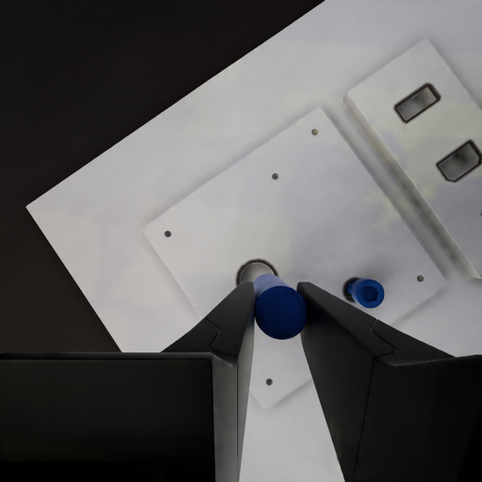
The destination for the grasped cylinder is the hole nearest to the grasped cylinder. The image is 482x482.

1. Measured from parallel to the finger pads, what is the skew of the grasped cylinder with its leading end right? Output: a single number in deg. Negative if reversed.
+1

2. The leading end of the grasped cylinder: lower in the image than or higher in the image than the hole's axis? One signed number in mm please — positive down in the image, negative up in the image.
+3.3

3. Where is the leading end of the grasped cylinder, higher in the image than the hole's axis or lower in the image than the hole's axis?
lower

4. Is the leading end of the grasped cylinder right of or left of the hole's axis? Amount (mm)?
right, 4.5 mm

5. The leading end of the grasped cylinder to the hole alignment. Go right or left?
left

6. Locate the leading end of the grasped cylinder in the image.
[268, 291]

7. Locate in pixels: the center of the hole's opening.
[257, 280]

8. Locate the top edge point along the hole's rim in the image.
[257, 262]

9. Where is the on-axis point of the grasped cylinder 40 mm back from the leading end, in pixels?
[278, 307]

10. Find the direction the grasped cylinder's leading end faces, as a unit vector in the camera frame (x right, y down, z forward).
[0.01, 0.04, 1.00]

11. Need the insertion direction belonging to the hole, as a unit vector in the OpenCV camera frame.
[0.02, 0.03, 1.00]

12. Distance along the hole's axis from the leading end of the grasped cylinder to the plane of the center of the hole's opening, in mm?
Hard to tell when looking along the axis: probably 11 to 28 mm. A side view would settle it.

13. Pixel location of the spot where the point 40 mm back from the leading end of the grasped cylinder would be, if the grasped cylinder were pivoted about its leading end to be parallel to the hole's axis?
[276, 308]

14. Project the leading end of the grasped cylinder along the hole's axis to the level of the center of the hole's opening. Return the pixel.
[266, 287]

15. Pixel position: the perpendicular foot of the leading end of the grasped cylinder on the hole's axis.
[258, 283]
